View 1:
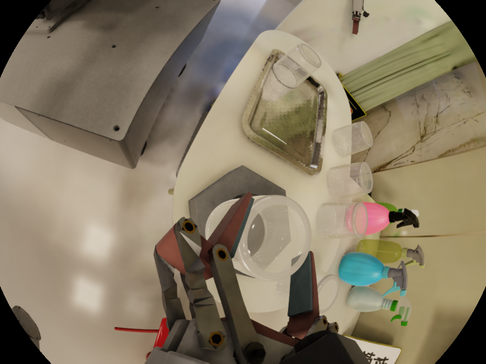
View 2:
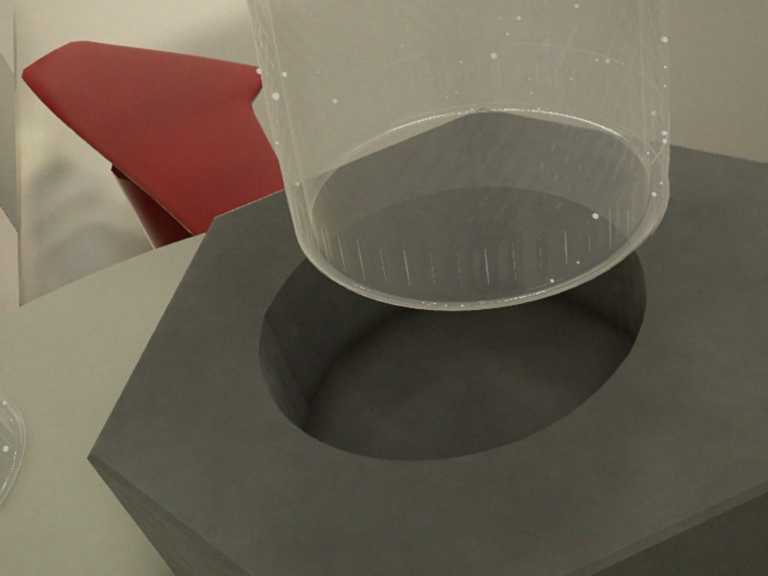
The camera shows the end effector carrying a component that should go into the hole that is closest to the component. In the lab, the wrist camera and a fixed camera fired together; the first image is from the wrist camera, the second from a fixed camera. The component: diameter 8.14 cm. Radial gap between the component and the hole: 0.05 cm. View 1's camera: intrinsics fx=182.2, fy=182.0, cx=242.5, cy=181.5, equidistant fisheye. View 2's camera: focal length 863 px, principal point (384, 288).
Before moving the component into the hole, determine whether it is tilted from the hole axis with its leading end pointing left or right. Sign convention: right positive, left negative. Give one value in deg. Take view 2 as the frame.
-5

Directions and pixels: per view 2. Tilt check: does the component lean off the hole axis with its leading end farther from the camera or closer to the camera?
closer

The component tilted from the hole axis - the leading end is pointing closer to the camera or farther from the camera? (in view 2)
closer

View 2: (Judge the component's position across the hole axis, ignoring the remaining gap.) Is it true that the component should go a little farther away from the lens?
No

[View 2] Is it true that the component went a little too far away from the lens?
Yes
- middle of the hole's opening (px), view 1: (249, 223)
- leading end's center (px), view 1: (237, 232)
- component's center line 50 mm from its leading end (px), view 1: (255, 235)
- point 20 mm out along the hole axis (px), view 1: (257, 224)
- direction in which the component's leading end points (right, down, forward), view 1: [-0.37, 0.19, 0.91]
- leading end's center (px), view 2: (475, 193)
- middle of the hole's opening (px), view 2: (442, 302)
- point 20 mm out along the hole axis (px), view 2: (422, 228)
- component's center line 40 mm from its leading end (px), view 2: (456, 19)
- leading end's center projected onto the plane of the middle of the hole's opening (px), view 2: (484, 231)
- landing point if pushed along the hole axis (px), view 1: (234, 231)
